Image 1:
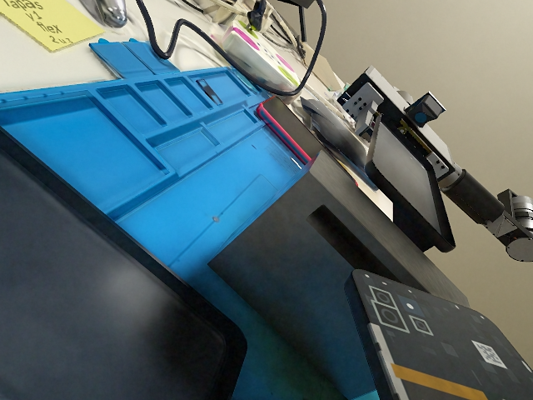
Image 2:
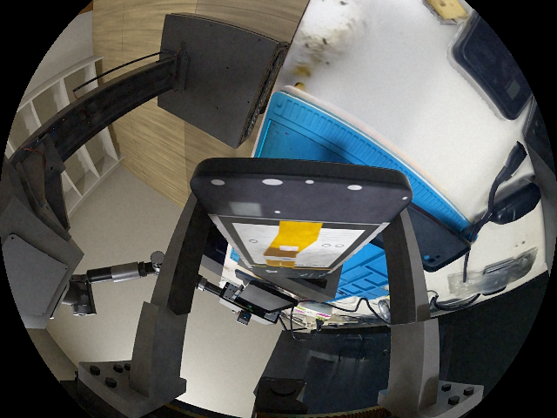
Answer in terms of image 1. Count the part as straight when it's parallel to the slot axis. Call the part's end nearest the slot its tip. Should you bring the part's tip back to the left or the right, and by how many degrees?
The right, 18°
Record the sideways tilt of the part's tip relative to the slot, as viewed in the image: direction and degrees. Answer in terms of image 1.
Left, 18°
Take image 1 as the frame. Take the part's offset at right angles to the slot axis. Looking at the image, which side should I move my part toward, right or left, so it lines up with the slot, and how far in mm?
Left, 21.3 mm
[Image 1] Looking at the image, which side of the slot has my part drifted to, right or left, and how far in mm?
Right, 21.3 mm
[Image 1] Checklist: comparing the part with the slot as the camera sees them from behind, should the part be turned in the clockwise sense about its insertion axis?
Yes
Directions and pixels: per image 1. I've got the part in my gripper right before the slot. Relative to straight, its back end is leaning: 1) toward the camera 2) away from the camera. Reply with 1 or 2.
2
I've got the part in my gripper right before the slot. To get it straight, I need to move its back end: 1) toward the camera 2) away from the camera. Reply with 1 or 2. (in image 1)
1
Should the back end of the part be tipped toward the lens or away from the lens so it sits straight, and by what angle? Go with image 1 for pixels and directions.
Toward the lens, 4°
